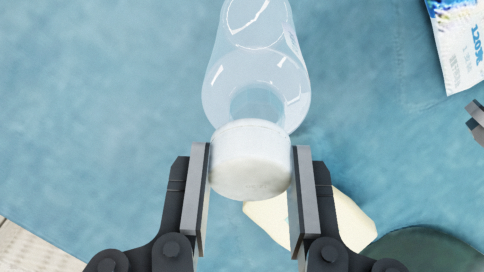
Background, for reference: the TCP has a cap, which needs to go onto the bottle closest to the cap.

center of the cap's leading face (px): [250, 143]
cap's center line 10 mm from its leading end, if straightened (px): [250, 157]
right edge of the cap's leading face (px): [290, 143]
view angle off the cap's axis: 53°
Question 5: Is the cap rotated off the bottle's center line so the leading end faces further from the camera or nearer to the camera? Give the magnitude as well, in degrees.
21° nearer
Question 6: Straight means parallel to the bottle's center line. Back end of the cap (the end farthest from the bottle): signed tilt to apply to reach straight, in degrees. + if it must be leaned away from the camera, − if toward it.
-21°
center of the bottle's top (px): [256, 126]
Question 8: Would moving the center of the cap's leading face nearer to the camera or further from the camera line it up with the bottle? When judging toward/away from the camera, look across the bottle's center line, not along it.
further
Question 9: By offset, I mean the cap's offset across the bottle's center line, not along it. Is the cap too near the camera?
Yes
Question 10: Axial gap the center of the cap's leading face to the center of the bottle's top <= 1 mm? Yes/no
no
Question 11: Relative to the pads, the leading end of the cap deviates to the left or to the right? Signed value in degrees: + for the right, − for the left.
0
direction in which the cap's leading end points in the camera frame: [0.02, -0.79, 0.62]
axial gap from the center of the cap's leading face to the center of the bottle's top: 20 mm
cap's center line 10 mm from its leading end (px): [250, 164]
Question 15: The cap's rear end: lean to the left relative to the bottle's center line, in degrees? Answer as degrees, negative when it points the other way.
0
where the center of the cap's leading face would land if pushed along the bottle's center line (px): [250, 119]
